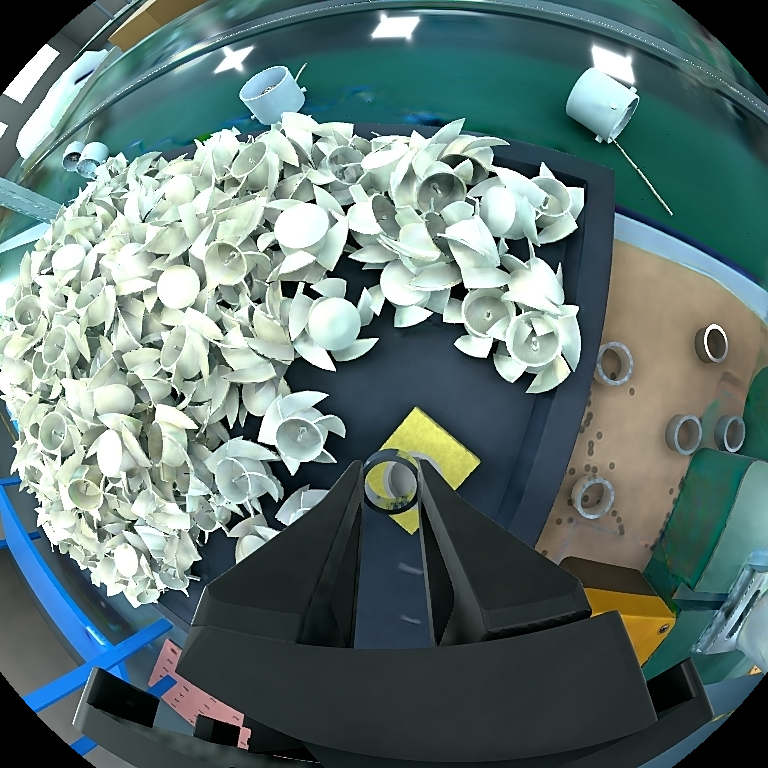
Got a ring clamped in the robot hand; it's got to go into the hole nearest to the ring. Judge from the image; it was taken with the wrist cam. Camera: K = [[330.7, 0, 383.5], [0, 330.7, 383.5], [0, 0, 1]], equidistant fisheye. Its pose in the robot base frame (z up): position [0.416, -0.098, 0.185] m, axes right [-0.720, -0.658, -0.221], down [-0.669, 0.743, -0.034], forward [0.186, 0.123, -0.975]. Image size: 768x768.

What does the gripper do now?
Swing the ring's rear end 10 deg left and 4 deg up in the image, pivoting on its leading end. Move the ring 4.3 mm right and 10.3 mm down in the image. Then push it straight in.

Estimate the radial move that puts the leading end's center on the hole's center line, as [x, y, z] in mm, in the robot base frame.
[-10.1, 4.7, 0.0]

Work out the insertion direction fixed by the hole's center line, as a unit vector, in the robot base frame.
[0.00, 0.00, -1.00]

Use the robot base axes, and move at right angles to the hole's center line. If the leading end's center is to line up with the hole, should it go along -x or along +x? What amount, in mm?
10.1 mm -x
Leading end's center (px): x=391, y=476
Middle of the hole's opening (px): x=412, y=481
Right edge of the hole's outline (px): x=438, y=481
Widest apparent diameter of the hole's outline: 50 px
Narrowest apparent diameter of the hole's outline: 48 px
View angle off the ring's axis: 18 deg
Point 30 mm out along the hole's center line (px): x=402, y=499
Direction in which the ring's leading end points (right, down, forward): [0.04, -0.04, 1.00]
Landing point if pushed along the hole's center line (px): x=404, y=460
